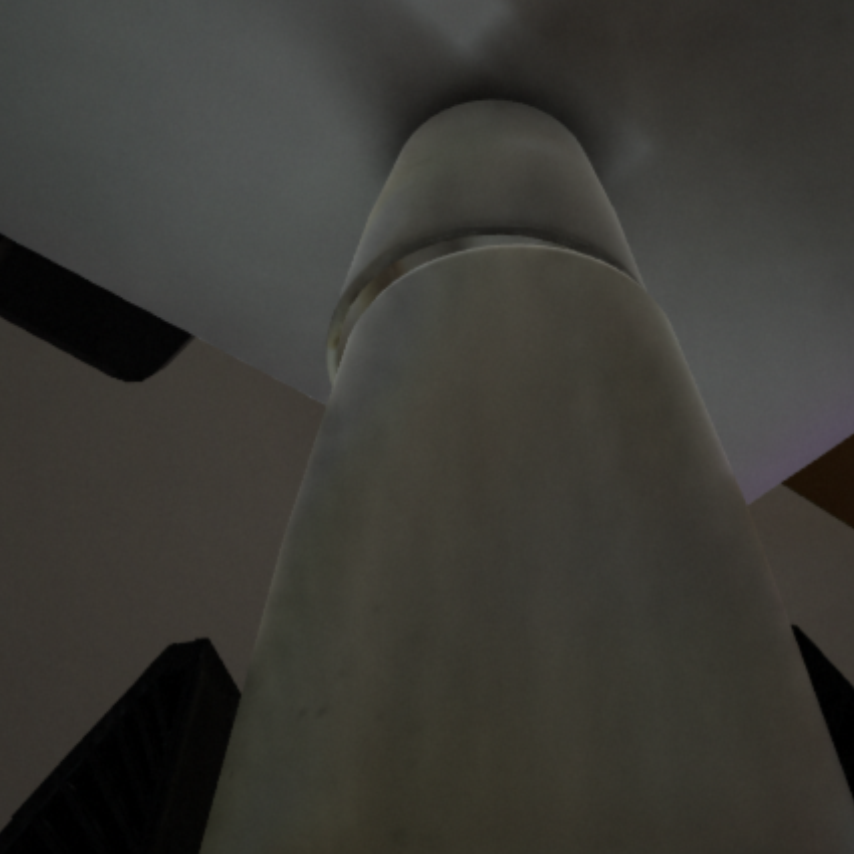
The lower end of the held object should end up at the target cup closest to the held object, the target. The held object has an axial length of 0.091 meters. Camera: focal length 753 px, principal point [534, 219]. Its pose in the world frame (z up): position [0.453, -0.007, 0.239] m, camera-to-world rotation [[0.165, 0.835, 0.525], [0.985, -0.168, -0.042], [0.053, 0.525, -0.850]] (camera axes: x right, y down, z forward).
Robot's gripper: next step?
Tilt the held object's tail end 8 degrees closer to the camera, pivoting on its leading end. Move the held object 4 mm left and 19 mm farther from the camera. Then push it straight in.

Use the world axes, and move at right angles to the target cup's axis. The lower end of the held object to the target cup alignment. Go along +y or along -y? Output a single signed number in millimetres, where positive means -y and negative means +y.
7

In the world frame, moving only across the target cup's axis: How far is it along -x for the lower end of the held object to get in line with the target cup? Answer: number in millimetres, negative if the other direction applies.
-18

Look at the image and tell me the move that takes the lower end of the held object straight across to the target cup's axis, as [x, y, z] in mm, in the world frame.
[18.4, -6.9, 0.0]

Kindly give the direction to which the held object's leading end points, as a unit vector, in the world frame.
[-0.14, 0.02, -0.99]
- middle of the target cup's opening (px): [495, 367]
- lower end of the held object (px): [511, 354]
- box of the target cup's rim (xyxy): [336, 236, 651, 471]
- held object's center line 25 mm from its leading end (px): [516, 459]
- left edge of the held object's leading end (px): [356, 360]
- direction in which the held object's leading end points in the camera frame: [-0.06, -0.64, 0.77]
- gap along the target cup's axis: 17 mm
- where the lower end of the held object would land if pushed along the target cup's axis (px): [509, 303]
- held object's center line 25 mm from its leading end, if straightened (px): [515, 447]
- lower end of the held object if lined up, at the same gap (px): [496, 420]
